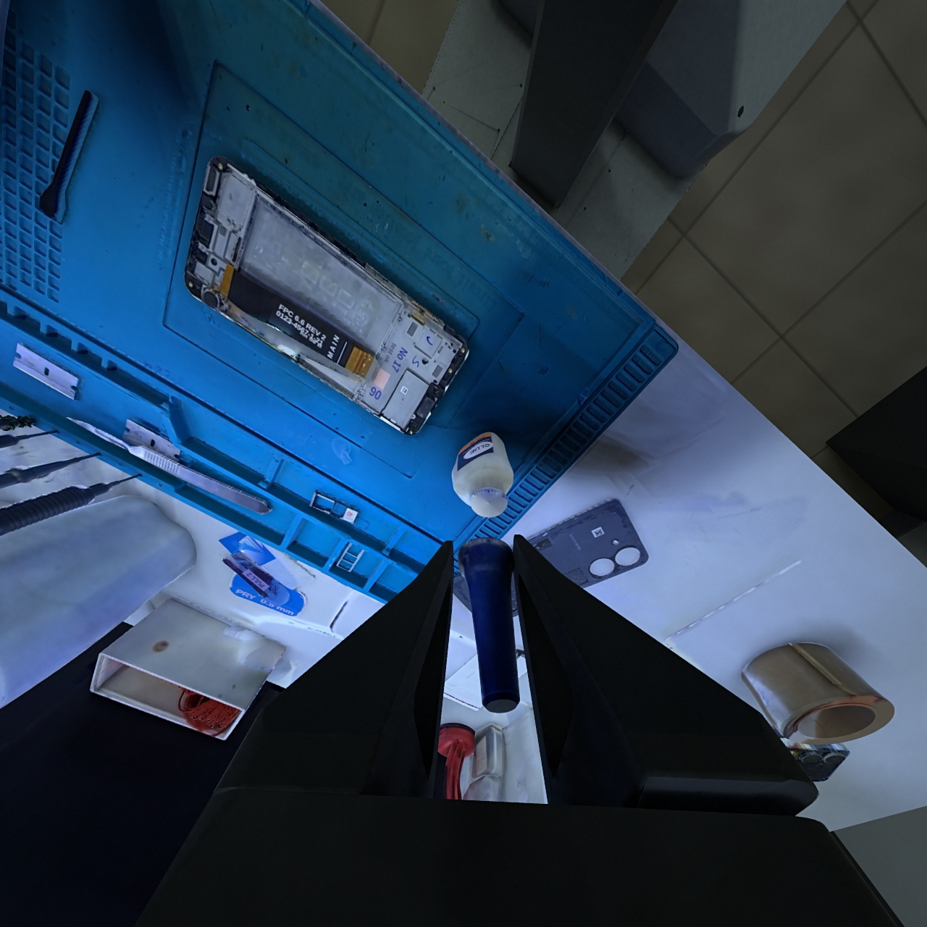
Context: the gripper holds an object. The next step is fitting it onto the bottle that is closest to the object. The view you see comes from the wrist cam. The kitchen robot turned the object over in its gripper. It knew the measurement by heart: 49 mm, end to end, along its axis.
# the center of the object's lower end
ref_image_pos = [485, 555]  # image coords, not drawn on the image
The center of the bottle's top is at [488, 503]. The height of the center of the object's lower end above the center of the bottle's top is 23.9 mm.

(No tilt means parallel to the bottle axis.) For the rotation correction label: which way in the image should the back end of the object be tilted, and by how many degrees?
Left, 3°
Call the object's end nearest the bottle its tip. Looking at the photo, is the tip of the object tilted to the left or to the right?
To the left.
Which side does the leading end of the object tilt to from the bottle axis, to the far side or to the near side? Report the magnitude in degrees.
Near side, 6°
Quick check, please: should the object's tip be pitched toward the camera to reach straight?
No
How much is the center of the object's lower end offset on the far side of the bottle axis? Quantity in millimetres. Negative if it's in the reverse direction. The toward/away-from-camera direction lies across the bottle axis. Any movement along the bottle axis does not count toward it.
+10
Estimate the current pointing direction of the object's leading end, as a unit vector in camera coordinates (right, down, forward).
[-0.02, -0.48, 0.88]
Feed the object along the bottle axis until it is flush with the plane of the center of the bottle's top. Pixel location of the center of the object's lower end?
[483, 521]
